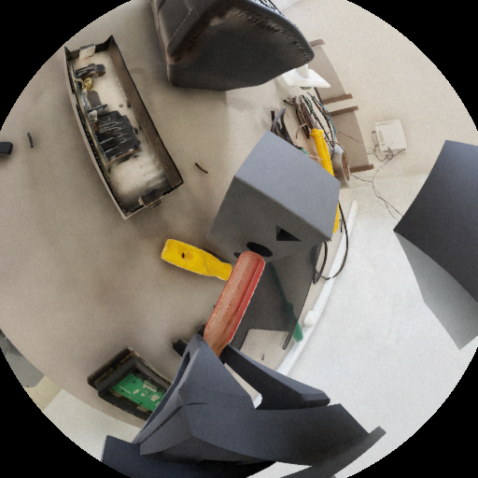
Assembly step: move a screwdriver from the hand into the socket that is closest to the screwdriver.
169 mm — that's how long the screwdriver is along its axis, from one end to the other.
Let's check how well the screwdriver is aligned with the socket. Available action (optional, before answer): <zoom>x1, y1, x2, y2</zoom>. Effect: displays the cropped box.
<zoom>180, 200, 320, 340</zoom>
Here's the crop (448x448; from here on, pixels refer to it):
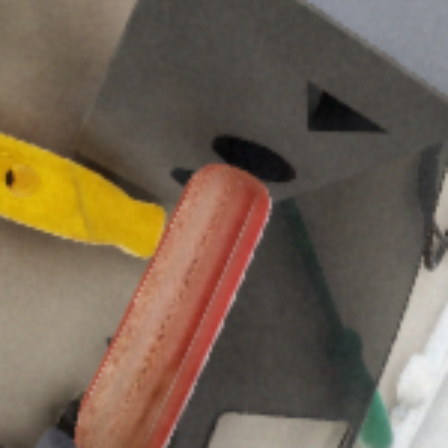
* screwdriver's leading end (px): (240, 172)
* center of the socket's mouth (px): (252, 160)
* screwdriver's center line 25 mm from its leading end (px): (191, 280)
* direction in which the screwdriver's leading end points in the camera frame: [0.41, -0.83, 0.37]
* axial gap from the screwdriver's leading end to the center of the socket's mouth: 3.7 mm
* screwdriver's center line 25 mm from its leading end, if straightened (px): (190, 280)
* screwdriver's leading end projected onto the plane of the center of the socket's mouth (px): (246, 158)
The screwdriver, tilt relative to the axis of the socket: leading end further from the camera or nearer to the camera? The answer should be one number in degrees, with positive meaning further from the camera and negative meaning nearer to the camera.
+0.1
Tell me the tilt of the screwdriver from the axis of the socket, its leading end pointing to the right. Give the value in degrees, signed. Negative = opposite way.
-0.7
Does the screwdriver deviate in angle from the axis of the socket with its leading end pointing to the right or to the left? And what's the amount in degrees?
0.7 degrees left
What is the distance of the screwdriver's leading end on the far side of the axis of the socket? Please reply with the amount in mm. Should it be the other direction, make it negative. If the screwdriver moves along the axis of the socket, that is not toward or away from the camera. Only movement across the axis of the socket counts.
+0.3
